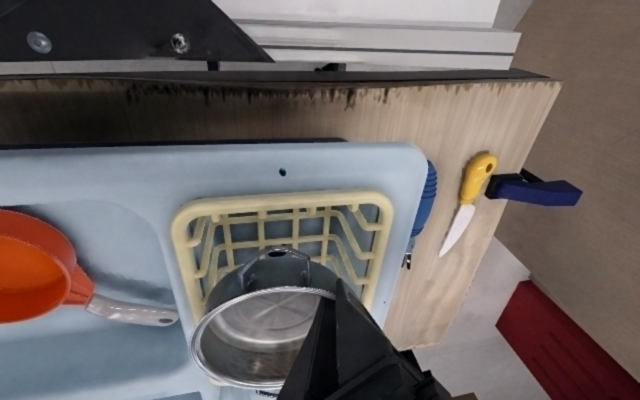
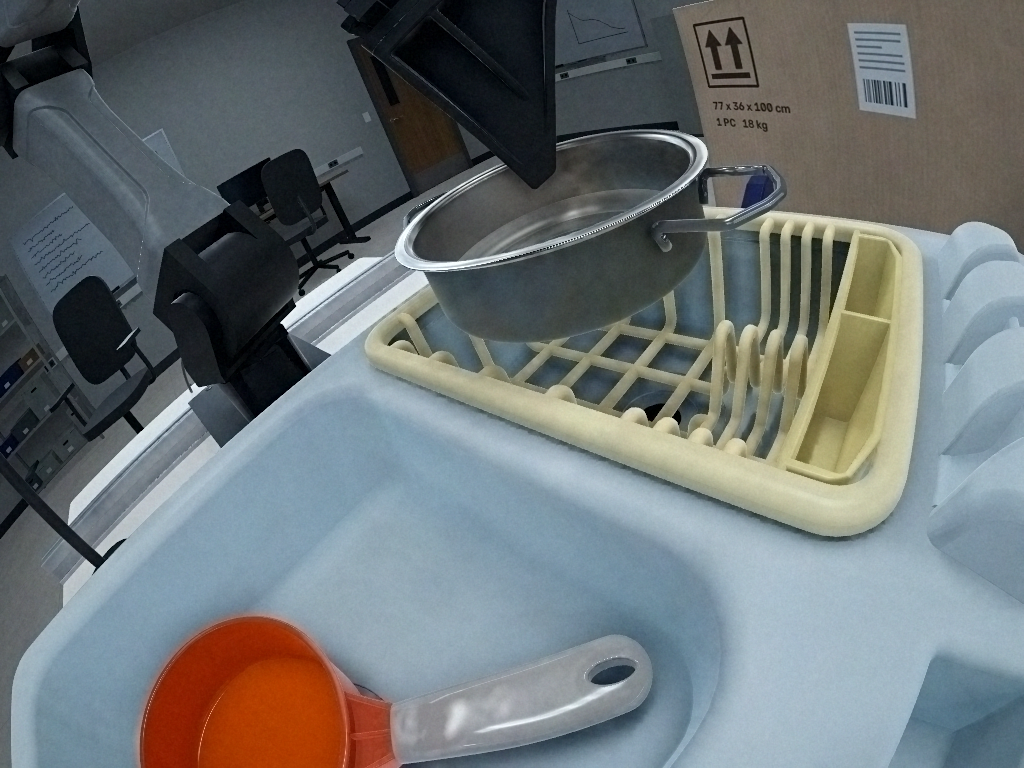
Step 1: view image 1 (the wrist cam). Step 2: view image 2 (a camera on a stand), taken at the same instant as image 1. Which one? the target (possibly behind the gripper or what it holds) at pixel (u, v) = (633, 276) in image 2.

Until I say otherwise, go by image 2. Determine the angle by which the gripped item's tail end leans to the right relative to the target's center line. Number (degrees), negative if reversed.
-2
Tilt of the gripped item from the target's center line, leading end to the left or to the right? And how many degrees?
2 deg right
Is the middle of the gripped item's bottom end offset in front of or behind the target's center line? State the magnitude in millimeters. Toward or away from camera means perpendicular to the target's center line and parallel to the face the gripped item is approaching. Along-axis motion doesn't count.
3 mm behind
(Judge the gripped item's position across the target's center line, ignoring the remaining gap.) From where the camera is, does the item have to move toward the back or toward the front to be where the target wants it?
front
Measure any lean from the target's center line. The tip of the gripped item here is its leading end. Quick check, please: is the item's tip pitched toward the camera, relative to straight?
No
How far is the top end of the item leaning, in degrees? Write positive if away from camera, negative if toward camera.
-3°
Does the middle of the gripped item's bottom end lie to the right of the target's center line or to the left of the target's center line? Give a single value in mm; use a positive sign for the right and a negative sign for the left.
-18
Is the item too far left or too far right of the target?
left
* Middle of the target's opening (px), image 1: (290, 307)
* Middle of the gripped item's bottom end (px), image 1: (278, 303)
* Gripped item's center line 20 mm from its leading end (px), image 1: (280, 329)
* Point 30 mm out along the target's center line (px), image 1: (296, 345)
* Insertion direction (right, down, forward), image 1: [-0.21, -0.54, 0.81]
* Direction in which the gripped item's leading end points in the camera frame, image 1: [-0.15, -0.55, 0.82]
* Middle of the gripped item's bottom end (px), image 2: (573, 263)
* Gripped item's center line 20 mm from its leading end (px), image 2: (554, 210)
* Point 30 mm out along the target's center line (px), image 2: (612, 191)
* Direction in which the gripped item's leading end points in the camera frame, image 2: [0.36, 0.71, 0.60]
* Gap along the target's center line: 8 mm
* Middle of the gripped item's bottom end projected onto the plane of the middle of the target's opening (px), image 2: (579, 284)
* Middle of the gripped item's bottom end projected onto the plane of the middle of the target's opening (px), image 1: (277, 293)
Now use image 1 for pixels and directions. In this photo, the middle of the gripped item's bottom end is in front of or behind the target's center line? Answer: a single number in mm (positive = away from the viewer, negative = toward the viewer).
-17
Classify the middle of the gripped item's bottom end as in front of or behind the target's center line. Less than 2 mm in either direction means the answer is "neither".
In front
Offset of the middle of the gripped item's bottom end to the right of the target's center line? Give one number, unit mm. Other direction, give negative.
-7
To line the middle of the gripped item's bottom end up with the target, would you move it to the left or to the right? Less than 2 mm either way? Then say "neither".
Right
